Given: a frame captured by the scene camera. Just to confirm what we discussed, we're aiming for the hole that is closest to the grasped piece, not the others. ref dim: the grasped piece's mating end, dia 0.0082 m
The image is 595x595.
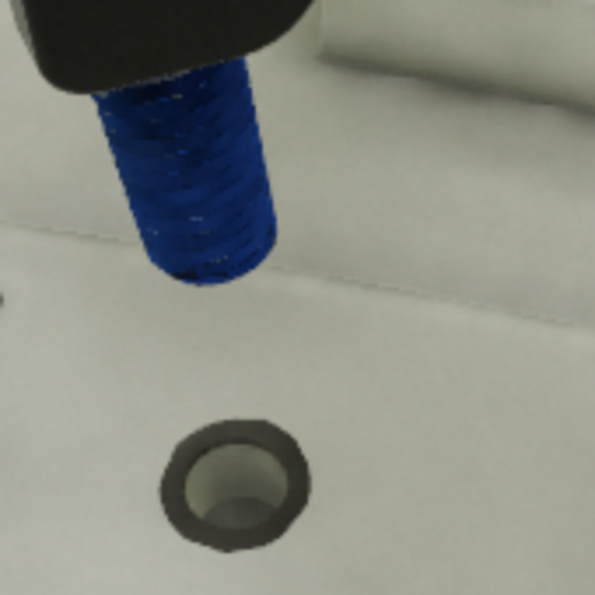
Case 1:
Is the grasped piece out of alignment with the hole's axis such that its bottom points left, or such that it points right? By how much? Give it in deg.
Right, 8°
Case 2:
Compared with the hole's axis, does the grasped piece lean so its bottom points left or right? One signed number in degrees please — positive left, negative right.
-8
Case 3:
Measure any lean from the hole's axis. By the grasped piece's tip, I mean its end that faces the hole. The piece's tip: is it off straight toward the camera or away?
Away, by 3°.
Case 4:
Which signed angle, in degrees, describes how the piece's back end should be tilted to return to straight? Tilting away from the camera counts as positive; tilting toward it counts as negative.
+3°
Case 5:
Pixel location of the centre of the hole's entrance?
[235, 482]
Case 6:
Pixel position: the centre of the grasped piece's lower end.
[211, 235]
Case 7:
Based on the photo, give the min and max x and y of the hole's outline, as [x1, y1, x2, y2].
[184, 437, 287, 529]
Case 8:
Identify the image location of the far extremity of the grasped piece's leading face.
[208, 186]
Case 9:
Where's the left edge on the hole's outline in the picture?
[183, 489]
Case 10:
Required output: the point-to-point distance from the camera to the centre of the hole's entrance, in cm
9.2 cm
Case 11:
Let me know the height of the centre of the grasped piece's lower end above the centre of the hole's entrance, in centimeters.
2.95 cm
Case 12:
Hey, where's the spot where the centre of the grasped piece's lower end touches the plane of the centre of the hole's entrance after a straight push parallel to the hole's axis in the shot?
[234, 482]
